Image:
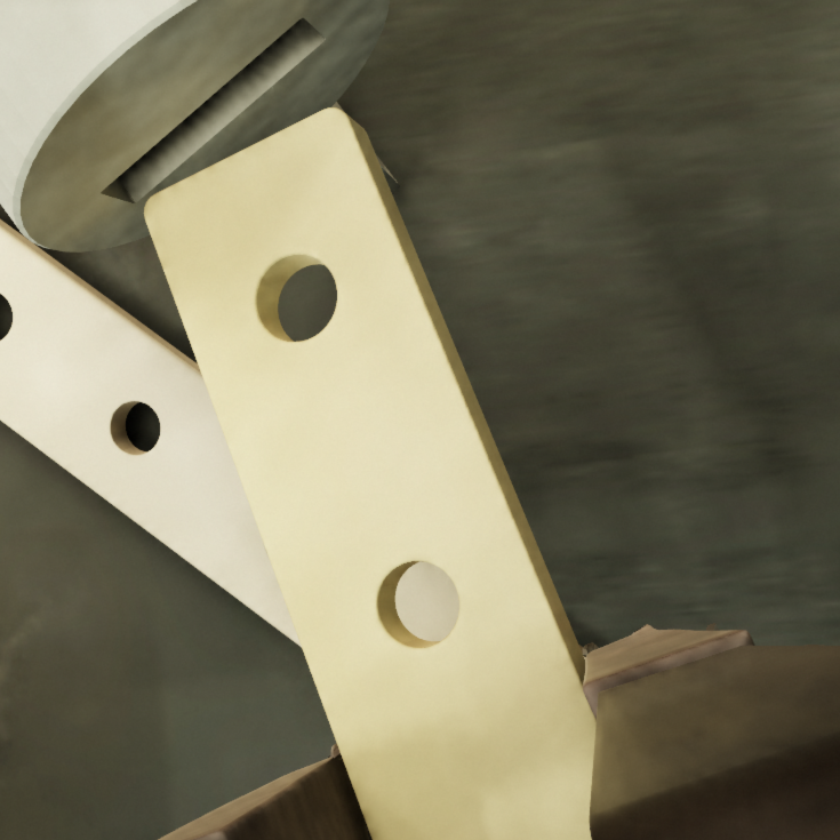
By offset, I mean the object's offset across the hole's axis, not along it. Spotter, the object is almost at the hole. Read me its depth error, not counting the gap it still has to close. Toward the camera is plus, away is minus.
-4 mm
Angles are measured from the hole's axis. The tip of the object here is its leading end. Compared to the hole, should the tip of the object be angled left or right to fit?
Left.
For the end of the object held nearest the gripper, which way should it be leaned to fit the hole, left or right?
right
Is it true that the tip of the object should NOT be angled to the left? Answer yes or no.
no
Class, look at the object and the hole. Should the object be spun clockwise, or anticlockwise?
clockwise
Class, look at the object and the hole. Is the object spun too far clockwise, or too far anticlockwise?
anticlockwise
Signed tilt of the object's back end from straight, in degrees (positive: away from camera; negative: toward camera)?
-6°
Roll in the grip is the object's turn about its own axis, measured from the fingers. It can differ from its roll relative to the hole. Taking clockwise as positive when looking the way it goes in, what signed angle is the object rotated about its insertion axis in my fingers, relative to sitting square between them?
-3°
